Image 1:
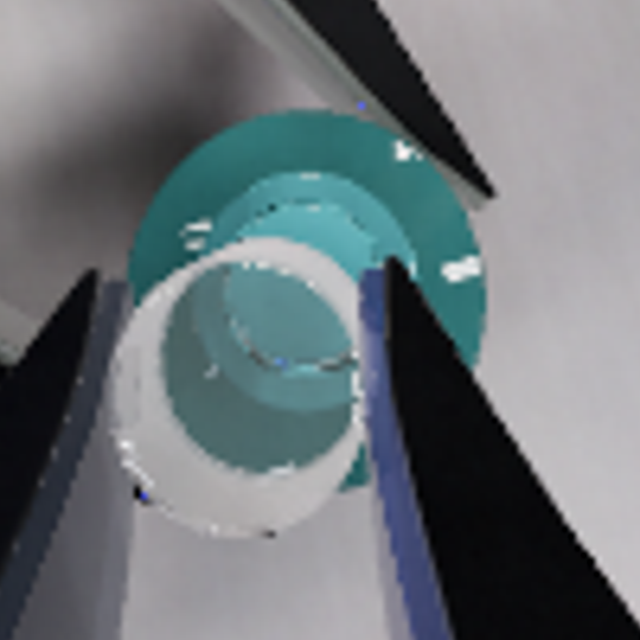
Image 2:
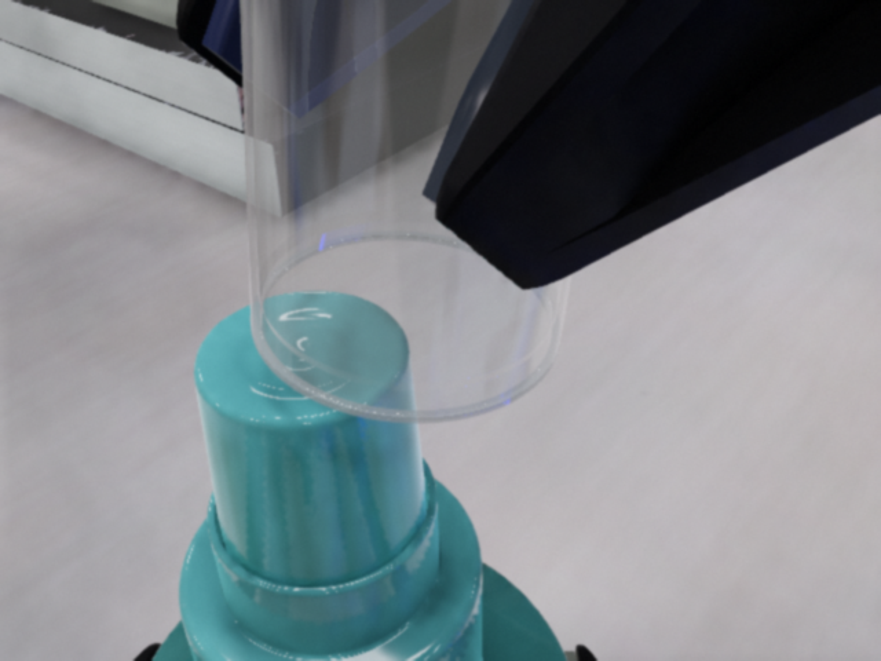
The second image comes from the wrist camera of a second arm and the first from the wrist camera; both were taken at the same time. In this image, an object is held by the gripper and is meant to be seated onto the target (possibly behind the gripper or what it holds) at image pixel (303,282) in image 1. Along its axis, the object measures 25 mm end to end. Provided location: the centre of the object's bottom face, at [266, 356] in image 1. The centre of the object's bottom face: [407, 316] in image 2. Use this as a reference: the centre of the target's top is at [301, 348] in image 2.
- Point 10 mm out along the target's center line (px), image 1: [301, 280]
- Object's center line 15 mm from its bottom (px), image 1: [250, 376]
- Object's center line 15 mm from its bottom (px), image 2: [422, 102]
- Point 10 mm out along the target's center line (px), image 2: [285, 218]
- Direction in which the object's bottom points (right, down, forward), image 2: [-0.08, 0.79, 0.61]
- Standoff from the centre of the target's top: 1.8 mm
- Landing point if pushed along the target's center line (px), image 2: [408, 337]
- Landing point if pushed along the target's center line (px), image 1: [267, 356]
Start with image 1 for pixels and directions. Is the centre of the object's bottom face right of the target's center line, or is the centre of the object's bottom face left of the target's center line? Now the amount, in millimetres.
3.3 mm left
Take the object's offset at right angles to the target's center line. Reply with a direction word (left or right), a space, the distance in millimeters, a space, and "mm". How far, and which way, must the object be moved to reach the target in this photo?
right 3.3 mm
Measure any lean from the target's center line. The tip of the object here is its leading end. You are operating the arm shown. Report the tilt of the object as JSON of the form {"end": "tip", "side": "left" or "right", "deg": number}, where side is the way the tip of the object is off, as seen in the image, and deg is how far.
{"end": "tip", "side": "right", "deg": 3}
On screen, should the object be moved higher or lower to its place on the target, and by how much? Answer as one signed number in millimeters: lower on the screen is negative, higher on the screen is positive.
+6.4 mm
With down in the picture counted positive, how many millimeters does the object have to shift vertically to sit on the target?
-6.4 mm
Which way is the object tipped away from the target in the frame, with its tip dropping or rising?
rising
